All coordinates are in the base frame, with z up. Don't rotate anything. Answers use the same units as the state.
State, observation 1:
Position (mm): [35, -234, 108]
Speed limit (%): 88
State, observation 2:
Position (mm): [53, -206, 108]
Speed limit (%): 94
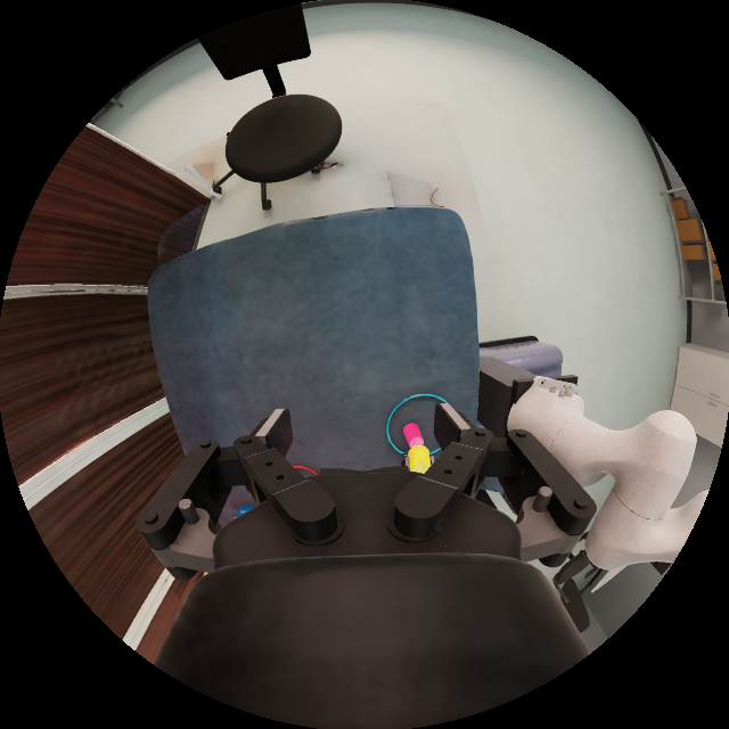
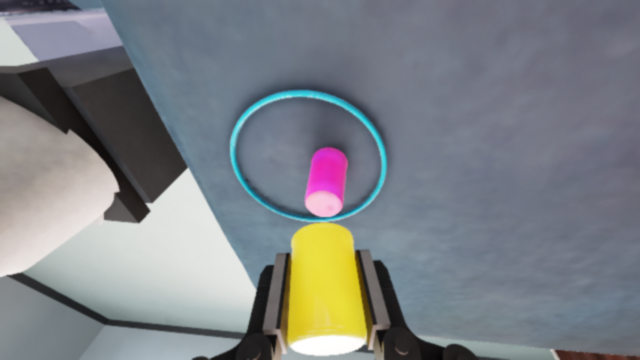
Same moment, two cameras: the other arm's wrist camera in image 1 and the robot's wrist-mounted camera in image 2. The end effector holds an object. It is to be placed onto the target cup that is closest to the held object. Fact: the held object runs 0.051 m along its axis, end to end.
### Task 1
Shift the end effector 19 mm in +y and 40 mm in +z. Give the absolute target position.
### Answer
[53, -187, 148]

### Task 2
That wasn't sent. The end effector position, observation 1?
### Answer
[35, -234, 108]
